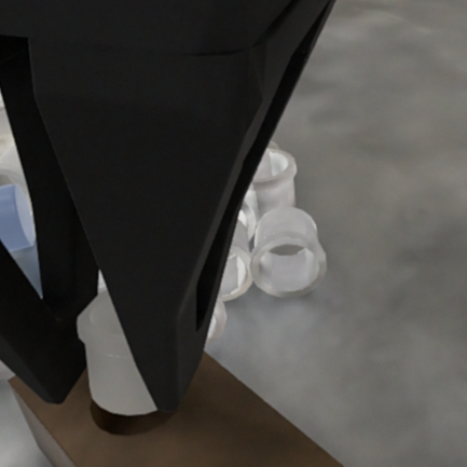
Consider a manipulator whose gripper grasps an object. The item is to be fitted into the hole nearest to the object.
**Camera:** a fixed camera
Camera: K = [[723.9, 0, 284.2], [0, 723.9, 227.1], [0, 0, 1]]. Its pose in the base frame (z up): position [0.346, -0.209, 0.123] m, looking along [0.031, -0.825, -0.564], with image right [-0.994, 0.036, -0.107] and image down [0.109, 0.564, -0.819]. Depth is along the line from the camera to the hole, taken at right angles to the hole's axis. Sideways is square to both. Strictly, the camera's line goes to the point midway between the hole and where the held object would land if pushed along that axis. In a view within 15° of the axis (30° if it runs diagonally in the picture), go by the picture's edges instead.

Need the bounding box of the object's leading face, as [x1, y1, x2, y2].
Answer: [90, 361, 180, 416]
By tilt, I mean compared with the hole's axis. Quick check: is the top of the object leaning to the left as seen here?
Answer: No.
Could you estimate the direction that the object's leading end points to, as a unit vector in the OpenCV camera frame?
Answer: [-0.06, 0.91, 0.42]
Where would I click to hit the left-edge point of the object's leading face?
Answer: (90, 395)
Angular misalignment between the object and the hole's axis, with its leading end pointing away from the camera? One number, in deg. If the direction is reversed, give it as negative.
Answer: -5.5
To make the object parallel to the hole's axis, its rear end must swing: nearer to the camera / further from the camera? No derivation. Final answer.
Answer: nearer
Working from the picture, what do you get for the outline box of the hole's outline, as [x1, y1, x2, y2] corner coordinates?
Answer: [89, 363, 184, 435]
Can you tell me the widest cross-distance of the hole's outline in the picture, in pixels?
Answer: 98 px
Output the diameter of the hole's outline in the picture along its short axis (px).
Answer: 67 px
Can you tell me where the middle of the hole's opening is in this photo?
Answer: (137, 397)
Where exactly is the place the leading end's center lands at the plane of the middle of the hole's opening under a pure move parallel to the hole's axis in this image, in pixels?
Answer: (139, 397)
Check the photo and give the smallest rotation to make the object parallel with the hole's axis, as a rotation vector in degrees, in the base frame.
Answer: [-9, 10, 0]
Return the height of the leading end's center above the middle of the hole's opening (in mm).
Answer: 2.7 mm
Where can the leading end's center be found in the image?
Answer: (136, 387)
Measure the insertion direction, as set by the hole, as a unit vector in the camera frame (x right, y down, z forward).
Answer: [0.11, 0.82, 0.56]
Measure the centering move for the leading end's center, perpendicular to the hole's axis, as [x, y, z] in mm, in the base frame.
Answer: [0.4, 0.0, 0.0]
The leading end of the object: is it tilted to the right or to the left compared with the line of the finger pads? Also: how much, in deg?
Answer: left, 0.1 degrees
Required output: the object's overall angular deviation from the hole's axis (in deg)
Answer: 13.5 degrees
